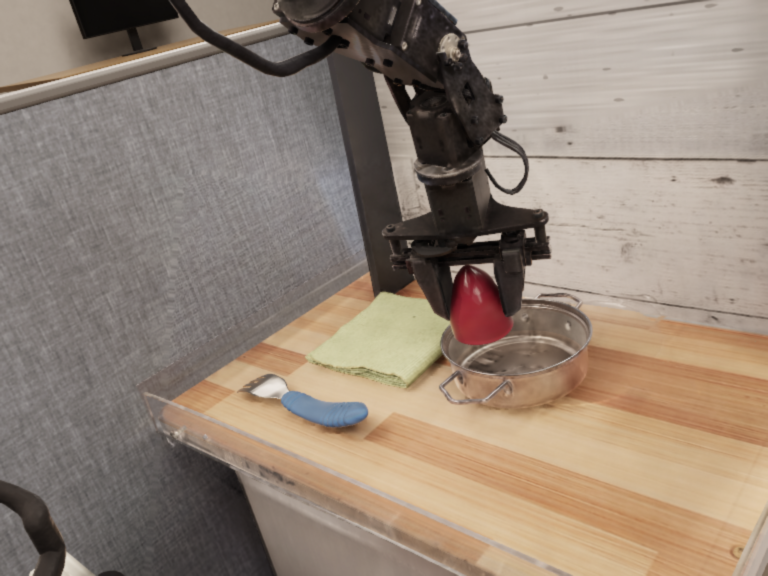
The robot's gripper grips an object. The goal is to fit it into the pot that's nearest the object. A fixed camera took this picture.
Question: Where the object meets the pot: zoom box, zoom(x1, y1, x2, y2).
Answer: zoom(300, 130, 650, 480)
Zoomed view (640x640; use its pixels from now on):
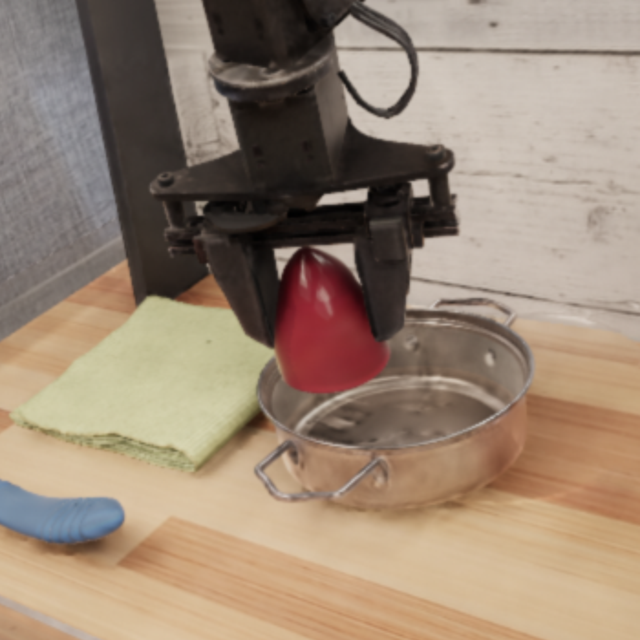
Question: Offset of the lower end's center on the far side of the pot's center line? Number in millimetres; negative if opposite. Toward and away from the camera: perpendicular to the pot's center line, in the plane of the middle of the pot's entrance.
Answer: 9.8
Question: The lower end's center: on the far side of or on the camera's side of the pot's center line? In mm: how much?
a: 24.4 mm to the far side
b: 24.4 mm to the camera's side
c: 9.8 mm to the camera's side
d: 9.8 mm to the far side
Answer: d
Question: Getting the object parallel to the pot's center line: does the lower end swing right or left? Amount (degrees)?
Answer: Left, 1°
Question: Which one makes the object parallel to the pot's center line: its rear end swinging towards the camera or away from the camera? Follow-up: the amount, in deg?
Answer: Away, 5°
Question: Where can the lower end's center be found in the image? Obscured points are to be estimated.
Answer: (334, 361)
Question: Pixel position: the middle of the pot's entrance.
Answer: (390, 372)
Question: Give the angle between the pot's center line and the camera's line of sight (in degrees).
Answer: 60°
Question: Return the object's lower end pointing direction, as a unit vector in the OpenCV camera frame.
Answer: [0.23, 0.85, 0.47]
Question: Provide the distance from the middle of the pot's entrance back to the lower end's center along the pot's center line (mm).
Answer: 2.4 mm
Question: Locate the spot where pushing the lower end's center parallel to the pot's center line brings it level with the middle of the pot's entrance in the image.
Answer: (335, 367)
